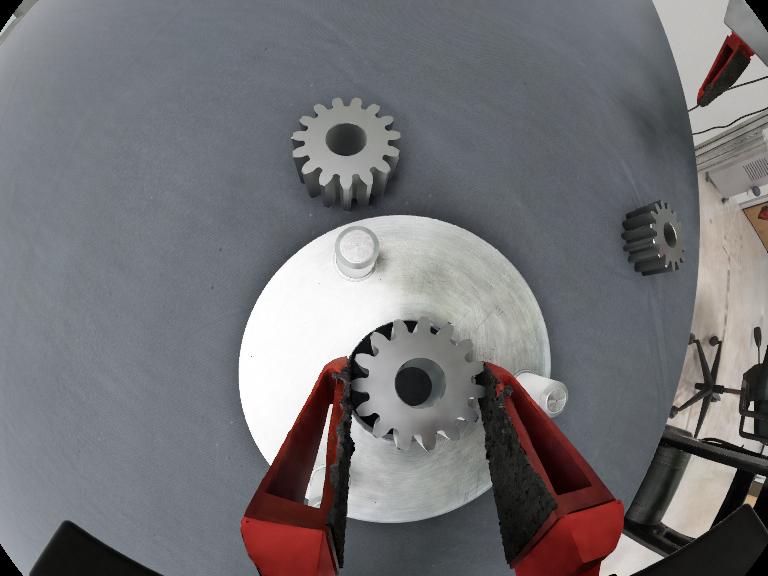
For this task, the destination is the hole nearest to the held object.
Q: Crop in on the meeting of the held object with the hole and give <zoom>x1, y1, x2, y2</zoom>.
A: <zoom>300, 280, 550, 530</zoom>
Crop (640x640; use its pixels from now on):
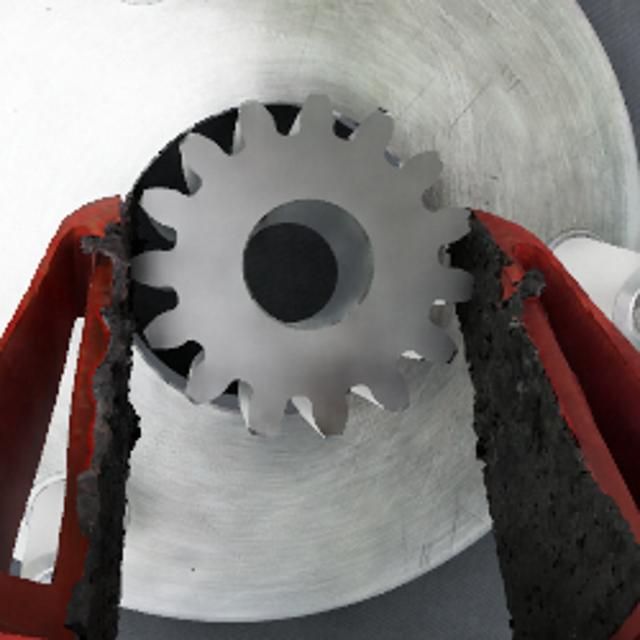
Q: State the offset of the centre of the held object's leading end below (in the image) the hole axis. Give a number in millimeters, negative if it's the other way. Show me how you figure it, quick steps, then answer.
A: Leading end at (286,272), hole at (276,265)
Gap along the axis ≈ 7.7 mm
Pushed straight in, it lands at (277,262)
Its miss has a component of 2.8 px up in the image
Scale that way ≈ 6.17 px/mm
Offset = 2.8 / 6.17 = 0.5 mm
Answer: -0.5
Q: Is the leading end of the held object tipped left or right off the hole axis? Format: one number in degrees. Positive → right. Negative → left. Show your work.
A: Leading end at (286,272)
20 mm back along its center line: (303,266)
If it were straight, that would be at (319,307)
The difference has a component of 15.0 px left
At about 7.91 px/mm, that's 15.0 / 7.91 = 1.9 mm
Its back end leans asin(1.9 / 20) = 5° that way, so its leading end points right
Answer: 5
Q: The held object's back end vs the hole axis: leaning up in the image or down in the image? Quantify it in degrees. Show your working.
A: Leading end at (286,272)
20 mm back along its center line: (303,266)
If it were straight, that would be at (319,307)
The difference has a component of 40.3 px up in the image
At about 7.76 px/mm, that's 40.3 / 7.76 = 5.2 mm
Its back end leans asin(5.2 / 20) = 15° that way, so its leading end points down in the image
Answer: 15° up
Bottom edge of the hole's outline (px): (274,414)
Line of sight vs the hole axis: 16°
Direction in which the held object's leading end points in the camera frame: [-0.02, 0.34, 0.94]
